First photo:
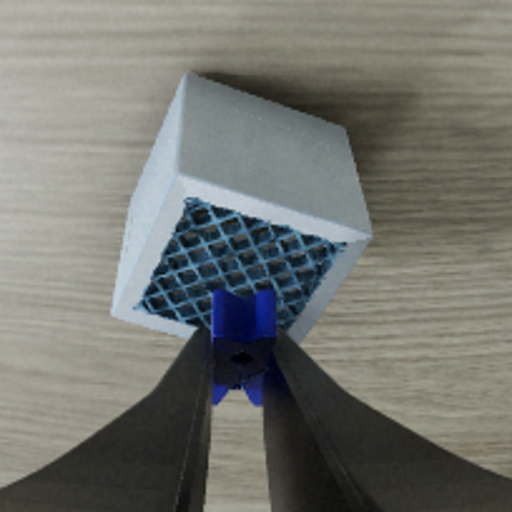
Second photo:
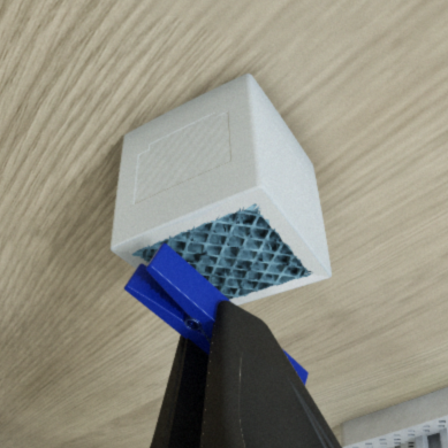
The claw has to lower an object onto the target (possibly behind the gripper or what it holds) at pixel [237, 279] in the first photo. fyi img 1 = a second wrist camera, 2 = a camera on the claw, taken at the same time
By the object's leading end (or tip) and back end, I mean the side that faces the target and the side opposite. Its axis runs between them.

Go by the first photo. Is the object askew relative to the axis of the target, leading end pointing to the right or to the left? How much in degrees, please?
1° right
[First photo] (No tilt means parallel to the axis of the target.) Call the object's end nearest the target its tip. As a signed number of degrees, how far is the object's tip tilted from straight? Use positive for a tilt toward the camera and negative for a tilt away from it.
+24°
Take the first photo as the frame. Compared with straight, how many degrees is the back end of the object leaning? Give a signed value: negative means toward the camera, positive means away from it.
+24°
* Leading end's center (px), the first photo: (237, 334)
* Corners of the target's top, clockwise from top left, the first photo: (174, 168), (377, 232), (287, 365), (107, 317)
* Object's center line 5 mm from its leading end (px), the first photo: (237, 361)
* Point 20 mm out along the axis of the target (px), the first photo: (238, 357)
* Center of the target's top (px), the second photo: (226, 262)
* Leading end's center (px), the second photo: (229, 318)
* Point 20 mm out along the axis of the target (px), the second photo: (228, 340)
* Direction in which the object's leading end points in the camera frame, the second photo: [0.34, -0.71, 0.61]
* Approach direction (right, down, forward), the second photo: [0.01, -0.90, 0.44]
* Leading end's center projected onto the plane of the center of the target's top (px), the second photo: (227, 263)
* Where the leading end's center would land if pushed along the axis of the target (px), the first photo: (236, 278)
